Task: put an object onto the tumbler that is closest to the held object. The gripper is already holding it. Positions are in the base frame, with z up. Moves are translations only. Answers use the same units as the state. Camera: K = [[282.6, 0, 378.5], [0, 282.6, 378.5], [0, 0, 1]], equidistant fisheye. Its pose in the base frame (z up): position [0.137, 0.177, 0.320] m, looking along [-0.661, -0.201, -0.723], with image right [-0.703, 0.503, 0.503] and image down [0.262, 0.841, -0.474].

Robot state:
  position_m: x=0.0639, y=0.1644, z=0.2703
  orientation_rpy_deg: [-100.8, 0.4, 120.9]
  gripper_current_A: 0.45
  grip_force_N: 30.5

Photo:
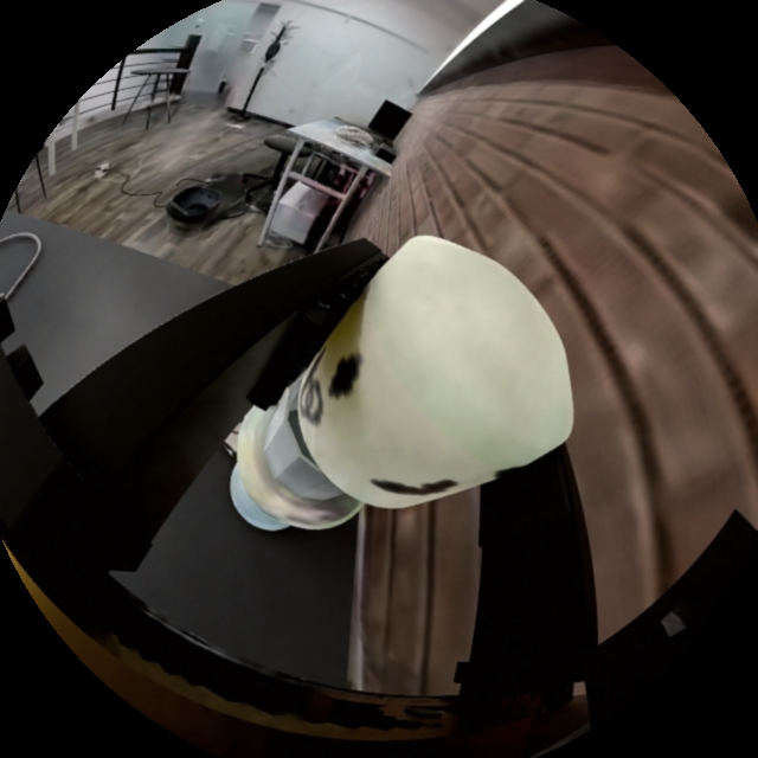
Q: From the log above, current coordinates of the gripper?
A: x=0.0639, y=0.1644, z=0.2703
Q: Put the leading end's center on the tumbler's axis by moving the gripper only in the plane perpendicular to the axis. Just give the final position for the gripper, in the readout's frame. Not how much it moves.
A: x=0.0625, y=0.1560, z=0.2703
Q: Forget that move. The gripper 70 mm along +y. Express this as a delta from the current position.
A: x=0.0000, y=0.0700, z=0.0000
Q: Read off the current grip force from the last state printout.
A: 30.5 N
